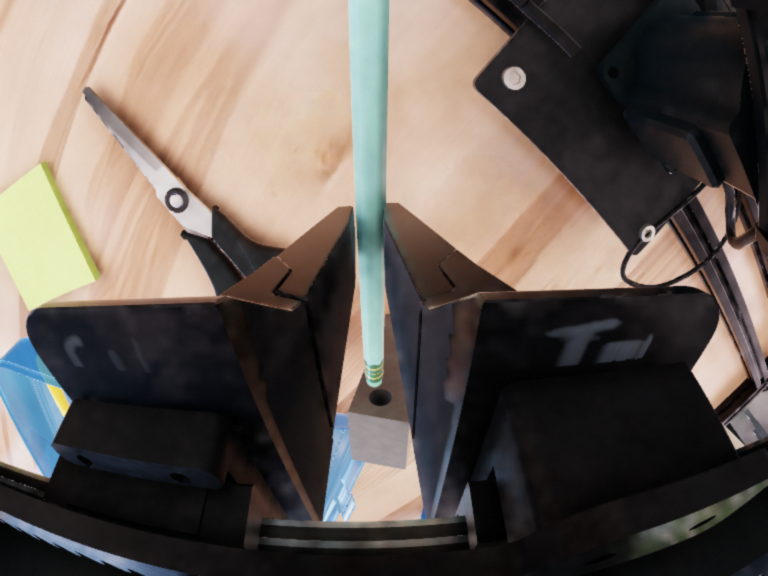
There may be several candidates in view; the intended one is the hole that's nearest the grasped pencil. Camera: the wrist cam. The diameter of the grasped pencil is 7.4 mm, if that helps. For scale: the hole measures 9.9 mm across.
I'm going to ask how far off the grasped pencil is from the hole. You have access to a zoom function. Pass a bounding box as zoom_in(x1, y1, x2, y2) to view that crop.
zoom_in(320, 310, 430, 420)
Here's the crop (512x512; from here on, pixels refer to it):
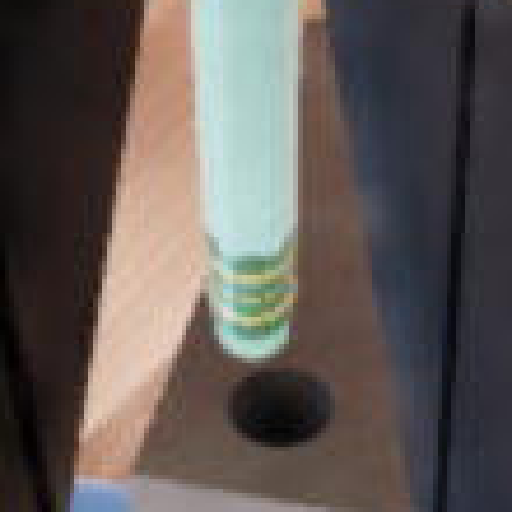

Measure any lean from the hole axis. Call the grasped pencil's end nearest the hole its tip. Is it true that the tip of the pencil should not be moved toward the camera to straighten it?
No

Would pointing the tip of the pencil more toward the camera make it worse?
No

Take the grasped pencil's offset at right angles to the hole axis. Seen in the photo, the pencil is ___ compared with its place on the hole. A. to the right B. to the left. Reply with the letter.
B

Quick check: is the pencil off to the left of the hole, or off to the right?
It's off to the left.

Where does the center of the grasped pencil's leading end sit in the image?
x=252, y=332

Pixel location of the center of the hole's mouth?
x=280, y=406

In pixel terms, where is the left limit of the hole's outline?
x=226, y=407

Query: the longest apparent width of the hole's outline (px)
108 px

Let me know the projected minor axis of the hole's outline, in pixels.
78 px

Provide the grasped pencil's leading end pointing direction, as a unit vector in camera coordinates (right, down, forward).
[-0.01, 0.66, 0.75]

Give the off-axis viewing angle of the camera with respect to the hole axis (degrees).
43°

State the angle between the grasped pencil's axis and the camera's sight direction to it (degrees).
28°

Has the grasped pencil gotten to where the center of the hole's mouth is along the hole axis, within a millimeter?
No

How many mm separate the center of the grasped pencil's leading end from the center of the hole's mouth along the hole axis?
9.5 mm

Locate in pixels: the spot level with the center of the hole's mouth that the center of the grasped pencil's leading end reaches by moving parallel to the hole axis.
x=253, y=404
